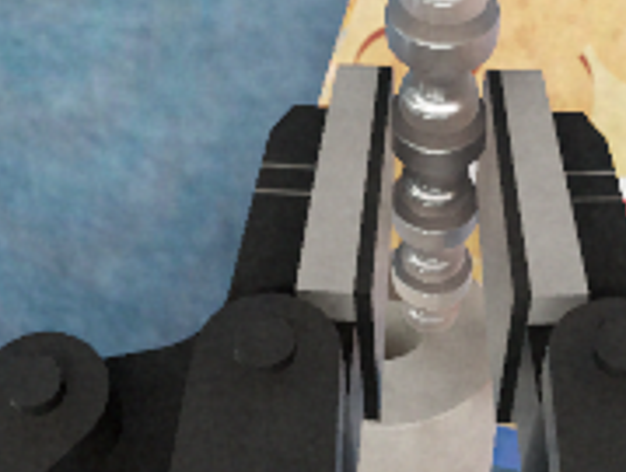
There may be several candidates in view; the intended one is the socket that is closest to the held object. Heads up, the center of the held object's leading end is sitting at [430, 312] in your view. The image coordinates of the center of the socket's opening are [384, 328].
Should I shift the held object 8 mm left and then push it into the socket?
Not yet. Swing the held object's rear end 14° farther from the camera, pivoting on its leading end. Then make that move, and push it straight in.
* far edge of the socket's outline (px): [384, 299]
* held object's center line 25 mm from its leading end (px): [433, 227]
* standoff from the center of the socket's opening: 4 mm
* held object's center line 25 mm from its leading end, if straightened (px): [432, 196]
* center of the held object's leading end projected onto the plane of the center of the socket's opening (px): [430, 327]
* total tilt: 14°
